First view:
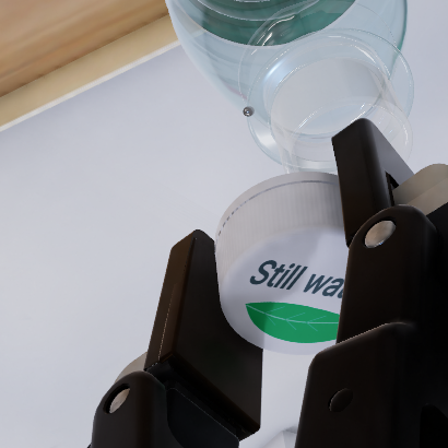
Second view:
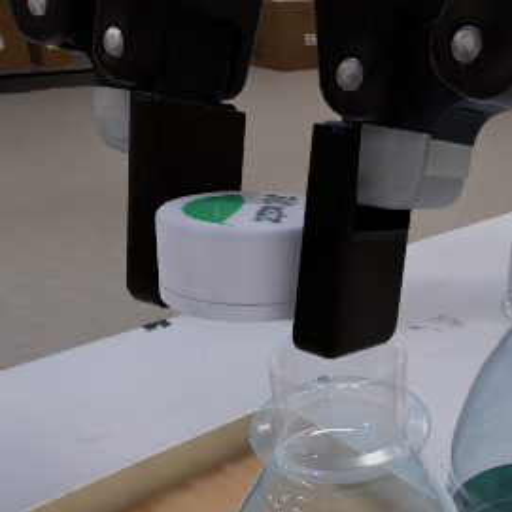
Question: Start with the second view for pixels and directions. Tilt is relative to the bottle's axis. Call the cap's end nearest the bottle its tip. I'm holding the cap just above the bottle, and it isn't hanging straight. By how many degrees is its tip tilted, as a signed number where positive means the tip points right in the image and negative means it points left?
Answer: -2°

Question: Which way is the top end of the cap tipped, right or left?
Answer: It's tipped right.

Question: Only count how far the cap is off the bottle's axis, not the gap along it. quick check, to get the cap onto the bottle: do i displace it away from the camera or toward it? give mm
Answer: toward the camera, 8.0 mm

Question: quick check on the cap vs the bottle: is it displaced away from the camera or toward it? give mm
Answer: away from the camera, 8.0 mm

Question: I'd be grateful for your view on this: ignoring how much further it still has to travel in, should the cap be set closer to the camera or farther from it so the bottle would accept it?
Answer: closer

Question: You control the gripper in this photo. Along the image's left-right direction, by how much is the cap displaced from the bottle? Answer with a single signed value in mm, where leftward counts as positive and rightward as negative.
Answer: +13.8 mm

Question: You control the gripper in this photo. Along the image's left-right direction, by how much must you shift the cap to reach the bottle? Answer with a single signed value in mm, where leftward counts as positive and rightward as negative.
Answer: -13.8 mm

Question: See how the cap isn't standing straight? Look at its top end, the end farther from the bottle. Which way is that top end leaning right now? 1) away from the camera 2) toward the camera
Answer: 1

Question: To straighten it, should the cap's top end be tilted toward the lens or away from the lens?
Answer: Toward the lens, 5 degrees.
